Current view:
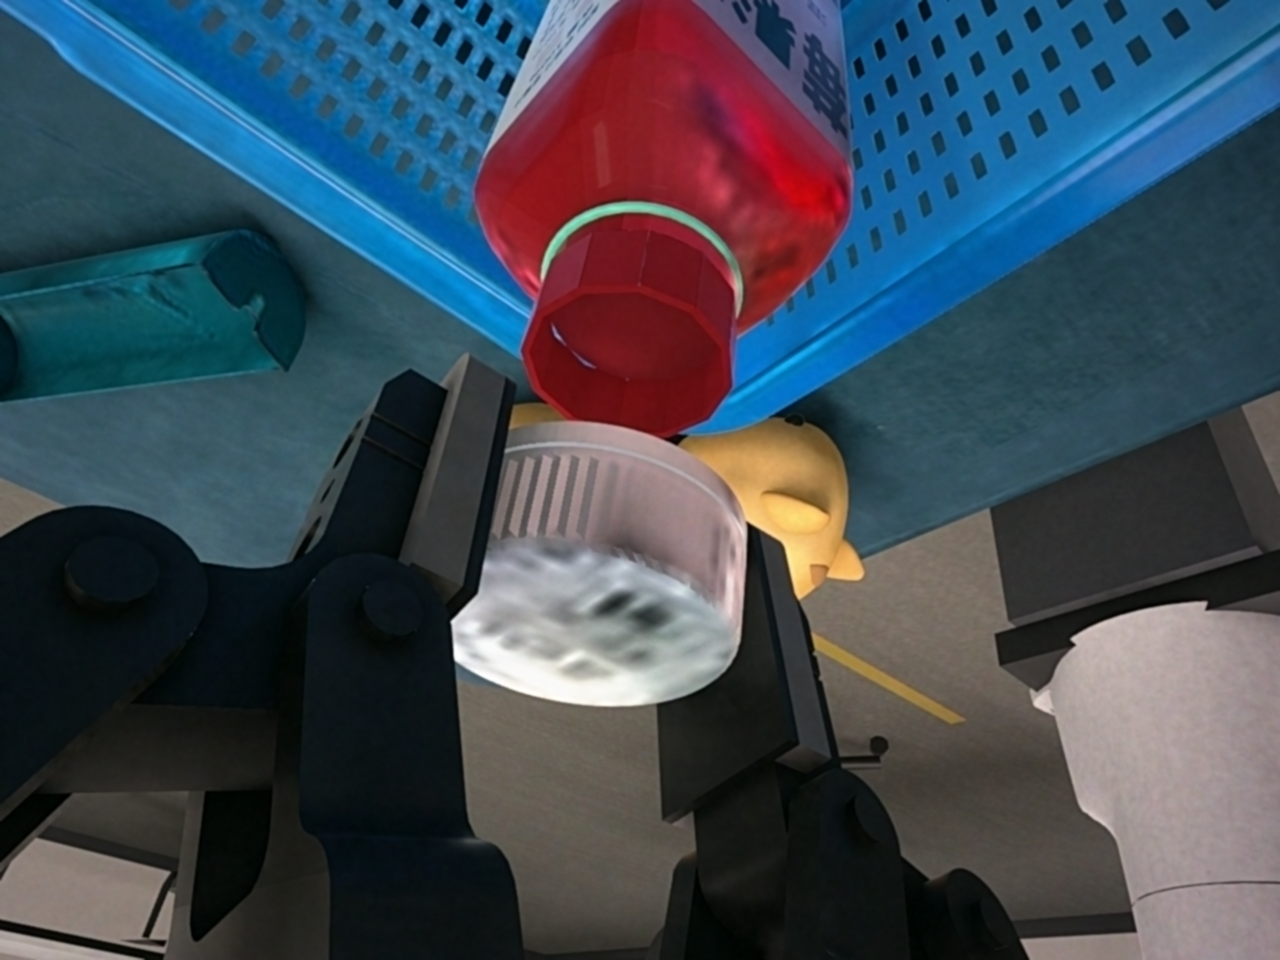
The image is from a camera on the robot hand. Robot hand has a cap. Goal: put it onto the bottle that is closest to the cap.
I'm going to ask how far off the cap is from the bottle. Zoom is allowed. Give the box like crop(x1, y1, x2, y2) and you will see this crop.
crop(300, 20, 900, 620)
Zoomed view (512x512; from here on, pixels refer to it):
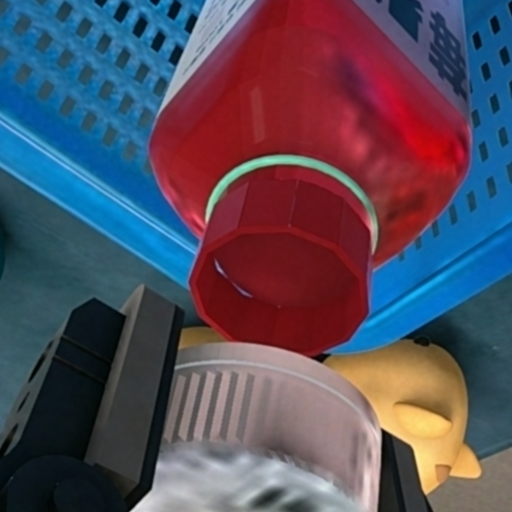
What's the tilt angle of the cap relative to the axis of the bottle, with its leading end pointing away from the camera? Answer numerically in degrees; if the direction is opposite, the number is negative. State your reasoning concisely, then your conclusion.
If it were straight, the cap would be seen about 56° from end-on
It's seen about 54° from end-on
Its rear end leans 56 - 54 = 2° nearer to the camera, so its leading end points further from the camera
Answer: 2
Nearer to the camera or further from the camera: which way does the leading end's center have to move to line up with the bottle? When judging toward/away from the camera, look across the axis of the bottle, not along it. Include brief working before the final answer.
Leading end at (251, 432), bottle at (278, 297)
Gap along the axis ≈ 33.1 mm
Pushed straight on, it lands at (279, 284)
Its miss has a component of 12.9 px nearer to the camera
Scale that way ≈ 3.89 px/mm
Offset = 12.9 / 3.89 = 3.3 mm
Answer: further
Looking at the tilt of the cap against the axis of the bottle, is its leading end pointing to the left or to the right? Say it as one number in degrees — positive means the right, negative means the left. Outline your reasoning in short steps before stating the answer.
Leading end at (251, 432)
10 mm back along its center line: (241, 487)
If it were straight, that would be at (240, 488)
The difference has a component of 0.7 px to the right
At about 6.85 px/mm, that's 0.7 / 6.85 = 0.1 mm
Its rear end leans asin(0.1 / 10) = 1° that way, so its leading end points to the left
Answer: -1
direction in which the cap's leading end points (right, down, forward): [0.11, -0.77, 0.63]
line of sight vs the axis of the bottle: 45 deg
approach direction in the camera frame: [0.12, -0.78, 0.61]
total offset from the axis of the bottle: 3.4 mm
